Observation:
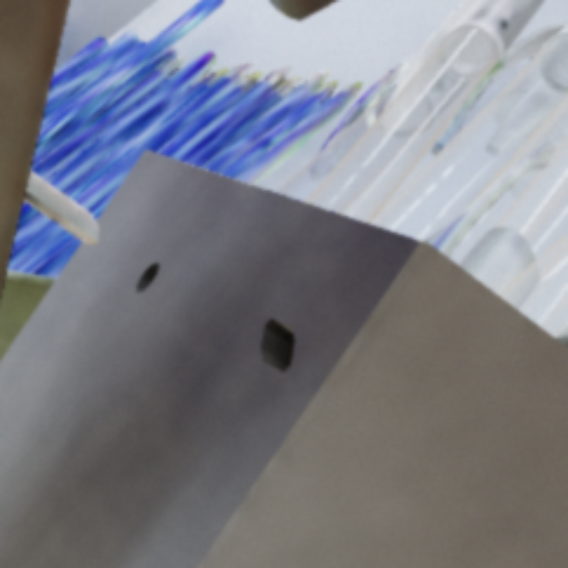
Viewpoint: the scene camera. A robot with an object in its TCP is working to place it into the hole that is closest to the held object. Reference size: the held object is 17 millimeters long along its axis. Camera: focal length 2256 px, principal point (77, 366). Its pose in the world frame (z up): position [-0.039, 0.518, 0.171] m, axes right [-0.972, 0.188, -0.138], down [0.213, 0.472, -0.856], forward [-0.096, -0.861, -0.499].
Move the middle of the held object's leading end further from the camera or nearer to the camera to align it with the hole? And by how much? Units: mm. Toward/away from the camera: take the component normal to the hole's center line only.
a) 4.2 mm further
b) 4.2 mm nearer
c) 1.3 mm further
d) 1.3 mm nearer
d
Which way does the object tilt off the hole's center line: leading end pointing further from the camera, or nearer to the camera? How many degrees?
0°
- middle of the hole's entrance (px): (277, 344)
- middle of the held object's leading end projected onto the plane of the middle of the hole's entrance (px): (263, 352)
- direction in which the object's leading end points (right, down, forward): [0.78, 0.53, 0.32]
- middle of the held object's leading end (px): (94, 232)
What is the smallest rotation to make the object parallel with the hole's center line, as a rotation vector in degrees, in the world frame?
[0, 0, 0]
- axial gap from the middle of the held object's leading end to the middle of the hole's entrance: 16.3 mm
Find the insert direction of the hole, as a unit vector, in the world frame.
[-0.68, 0.12, -0.73]
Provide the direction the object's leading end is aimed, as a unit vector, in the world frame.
[-0.68, 0.12, -0.72]
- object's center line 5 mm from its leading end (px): (39, 194)
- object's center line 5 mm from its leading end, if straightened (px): (39, 194)
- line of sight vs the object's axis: 73°
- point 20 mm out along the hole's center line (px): (66, 194)
